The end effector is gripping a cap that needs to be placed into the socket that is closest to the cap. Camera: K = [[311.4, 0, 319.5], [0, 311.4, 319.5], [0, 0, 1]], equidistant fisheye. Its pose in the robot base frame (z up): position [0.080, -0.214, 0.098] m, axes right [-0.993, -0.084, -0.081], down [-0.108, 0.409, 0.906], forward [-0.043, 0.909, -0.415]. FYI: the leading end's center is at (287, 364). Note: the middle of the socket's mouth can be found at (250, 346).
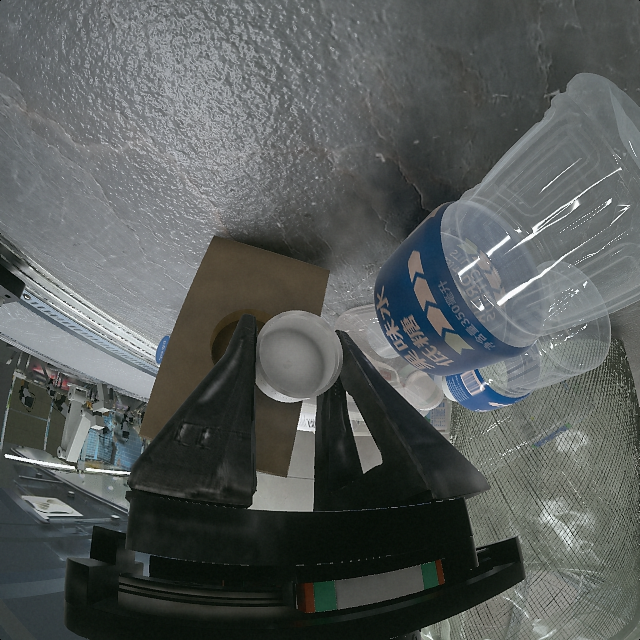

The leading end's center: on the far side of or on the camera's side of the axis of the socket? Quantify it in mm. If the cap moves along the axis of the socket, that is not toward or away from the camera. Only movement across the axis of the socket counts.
5.6 mm to the camera's side
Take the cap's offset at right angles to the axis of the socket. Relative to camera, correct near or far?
Far
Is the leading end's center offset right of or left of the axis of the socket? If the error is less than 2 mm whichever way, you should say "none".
Right
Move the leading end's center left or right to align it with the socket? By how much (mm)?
17.2 mm left
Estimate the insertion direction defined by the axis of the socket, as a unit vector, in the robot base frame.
[0.19, 0.98, 0.00]
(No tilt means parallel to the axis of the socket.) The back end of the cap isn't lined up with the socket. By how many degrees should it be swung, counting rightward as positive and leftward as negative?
-3.1°
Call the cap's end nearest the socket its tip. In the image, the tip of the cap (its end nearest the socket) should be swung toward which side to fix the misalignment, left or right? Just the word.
right
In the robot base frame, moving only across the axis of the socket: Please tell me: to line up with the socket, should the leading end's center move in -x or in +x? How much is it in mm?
15.1 mm +x
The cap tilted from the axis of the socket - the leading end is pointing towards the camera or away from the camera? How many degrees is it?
1.9 degrees away
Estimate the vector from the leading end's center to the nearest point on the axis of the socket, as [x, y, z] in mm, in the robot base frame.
[15.1, -2.9, -9.6]
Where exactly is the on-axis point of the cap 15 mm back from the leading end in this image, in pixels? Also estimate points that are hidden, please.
(296, 356)
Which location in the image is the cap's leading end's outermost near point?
(273, 399)
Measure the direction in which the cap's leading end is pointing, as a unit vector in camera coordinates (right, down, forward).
[-0.31, 0.33, 0.89]
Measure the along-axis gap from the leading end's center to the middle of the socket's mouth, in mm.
14.4
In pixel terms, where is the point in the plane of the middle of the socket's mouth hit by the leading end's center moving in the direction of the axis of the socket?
(281, 373)
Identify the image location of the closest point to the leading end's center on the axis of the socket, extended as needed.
(252, 335)
